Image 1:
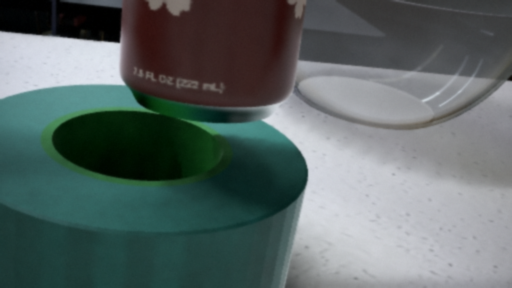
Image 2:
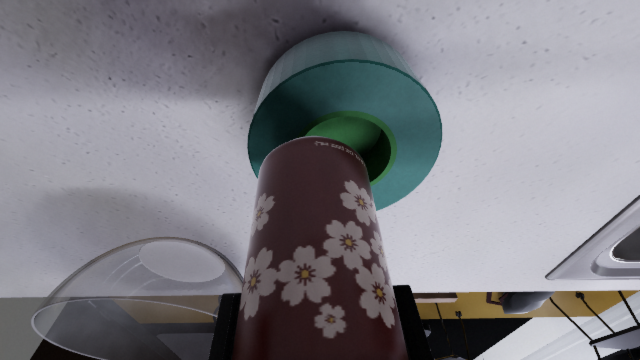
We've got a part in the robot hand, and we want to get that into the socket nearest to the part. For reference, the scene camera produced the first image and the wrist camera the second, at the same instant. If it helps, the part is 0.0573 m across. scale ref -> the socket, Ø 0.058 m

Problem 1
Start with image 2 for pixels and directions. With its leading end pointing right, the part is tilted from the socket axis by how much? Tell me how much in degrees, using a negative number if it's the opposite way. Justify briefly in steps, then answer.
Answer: Leading end at [313, 167]
50 mm back along its center line: [316, 250]
If it were straight, that would be at [313, 245]
The difference has a component of 1.7 px right
At about 2.34 px/mm, that's 1.7 / 2.34 = 0.7 mm
Its back end leans asin(0.7 / 50) = 1° that way, so its leading end points left
Answer: -1
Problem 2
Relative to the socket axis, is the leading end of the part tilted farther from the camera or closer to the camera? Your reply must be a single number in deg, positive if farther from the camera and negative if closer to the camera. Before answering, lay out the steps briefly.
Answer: Leading end at [313, 167]
50 mm back along its center line: [316, 250]
If it were straight, that would be at [313, 245]
The difference has a component of 6.4 px farther from the camera
At about 1.33 px/mm, that's 6.4 / 1.33 = 4.8 mm
Its back end leans asin(4.8 / 50) = 6° that way, so its leading end points closer to the camera
Answer: -6
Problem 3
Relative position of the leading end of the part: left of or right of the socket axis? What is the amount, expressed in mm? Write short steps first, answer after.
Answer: Leading end at [313, 167], socket at [344, 157]
Gap along the axis ≈ 18.6 mm
Pushed straight in, it lands at [312, 147]
Its miss has a component of 30.4 px left
Scale that way ≈ 1.63 px/mm
Offset = 30.4 / 1.63 = 18.7 mm
Answer: 18.7 mm left
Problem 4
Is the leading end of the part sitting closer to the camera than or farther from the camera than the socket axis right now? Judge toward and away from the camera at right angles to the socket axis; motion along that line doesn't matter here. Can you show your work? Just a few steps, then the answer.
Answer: Image 2: leading end at [313, 167], socket at [344, 157]
Image 1: leading end at [205, 103], socket at [139, 141]
Let g be the gap along the axis, d the offset away from image 2's camera, and s the offset to the right in image 2
s ≈ -18.7 mm
In image 2 it looks 3.1 mm out along the axis: 0.63 g + 0.78 d + 0.07 s = 3.1
In image 1 it looks 14.8 mm out along the axis: 0.91 g + 0.4 d - 0.08 s = 14.8
Solving: g = 18.8 mm, d = -9.5 mm
Answer: Closer
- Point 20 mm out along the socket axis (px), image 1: [145, 87]
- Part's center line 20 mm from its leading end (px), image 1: [210, 43]
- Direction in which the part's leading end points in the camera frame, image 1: [-0.12, 0.94, 0.31]
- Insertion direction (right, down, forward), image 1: [-0.16, 0.91, 0.39]
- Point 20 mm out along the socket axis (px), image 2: [347, 179]
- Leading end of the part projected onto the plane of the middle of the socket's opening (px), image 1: [198, 154]
